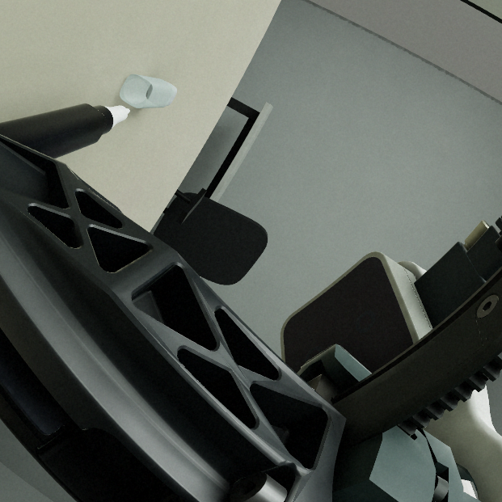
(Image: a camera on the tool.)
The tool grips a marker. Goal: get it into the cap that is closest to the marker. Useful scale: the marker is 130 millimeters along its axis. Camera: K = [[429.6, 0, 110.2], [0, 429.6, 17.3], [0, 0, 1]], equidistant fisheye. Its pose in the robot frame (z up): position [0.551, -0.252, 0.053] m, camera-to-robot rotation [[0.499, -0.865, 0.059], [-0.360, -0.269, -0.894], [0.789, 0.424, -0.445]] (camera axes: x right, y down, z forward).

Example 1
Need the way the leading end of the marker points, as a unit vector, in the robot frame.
[0.27, -0.96, 0.02]
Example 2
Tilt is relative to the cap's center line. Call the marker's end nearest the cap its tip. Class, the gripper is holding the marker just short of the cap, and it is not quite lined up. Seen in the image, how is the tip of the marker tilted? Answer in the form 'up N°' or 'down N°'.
up 8°
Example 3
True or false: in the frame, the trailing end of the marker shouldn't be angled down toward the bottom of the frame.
True
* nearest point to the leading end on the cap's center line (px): (124, 90)
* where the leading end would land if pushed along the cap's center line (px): (140, 110)
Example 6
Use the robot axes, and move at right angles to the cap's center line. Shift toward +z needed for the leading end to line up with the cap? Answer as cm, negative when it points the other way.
-0.46
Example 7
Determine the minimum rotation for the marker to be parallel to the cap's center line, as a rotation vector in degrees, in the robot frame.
[1, 0, -10]
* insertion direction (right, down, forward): [0.41, 0.18, 0.89]
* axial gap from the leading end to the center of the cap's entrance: 1.02 cm
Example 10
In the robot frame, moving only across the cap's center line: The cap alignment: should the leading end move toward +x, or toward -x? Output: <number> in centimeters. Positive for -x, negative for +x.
-0.48
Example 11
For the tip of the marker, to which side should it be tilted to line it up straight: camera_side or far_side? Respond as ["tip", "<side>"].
["tip", "far_side"]
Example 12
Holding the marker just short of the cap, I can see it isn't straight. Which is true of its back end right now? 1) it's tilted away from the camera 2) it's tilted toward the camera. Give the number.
1
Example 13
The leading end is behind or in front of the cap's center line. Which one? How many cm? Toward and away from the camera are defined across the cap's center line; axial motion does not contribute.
0.17 cm in front
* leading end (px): (128, 110)
